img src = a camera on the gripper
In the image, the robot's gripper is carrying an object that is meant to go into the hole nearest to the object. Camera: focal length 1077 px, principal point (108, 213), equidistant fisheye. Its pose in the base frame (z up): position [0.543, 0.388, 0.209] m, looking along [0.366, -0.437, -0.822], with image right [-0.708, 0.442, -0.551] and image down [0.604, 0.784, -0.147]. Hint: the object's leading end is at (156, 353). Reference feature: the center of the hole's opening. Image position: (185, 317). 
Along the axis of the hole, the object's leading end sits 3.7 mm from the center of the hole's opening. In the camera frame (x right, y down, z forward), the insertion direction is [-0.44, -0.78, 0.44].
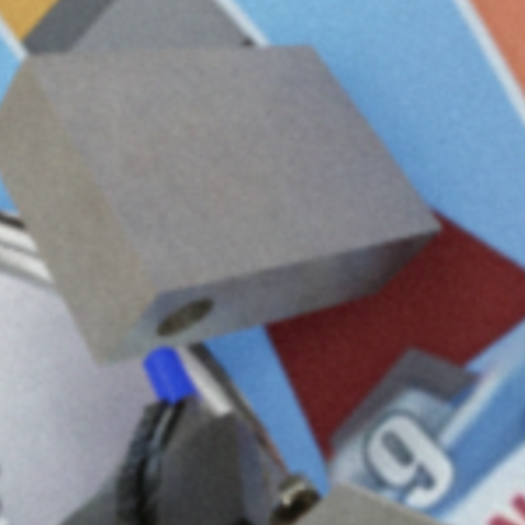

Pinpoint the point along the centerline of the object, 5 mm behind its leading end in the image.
(169, 379)

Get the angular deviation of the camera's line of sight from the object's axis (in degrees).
66 degrees

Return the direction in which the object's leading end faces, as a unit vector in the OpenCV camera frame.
[-0.38, -0.75, 0.53]

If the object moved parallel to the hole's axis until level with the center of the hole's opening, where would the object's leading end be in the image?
(146, 334)

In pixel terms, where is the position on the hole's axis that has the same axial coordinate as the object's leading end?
(195, 336)

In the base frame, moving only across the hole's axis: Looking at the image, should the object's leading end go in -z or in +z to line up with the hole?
-z

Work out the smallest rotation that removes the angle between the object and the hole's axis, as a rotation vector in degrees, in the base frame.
[-7, 0, -1]

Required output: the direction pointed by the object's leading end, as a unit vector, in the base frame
[0.01, -0.99, -0.12]

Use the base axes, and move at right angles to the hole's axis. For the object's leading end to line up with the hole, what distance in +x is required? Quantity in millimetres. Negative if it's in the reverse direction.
-5.2

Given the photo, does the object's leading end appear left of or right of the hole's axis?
left

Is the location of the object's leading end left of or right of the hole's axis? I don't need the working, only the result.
left
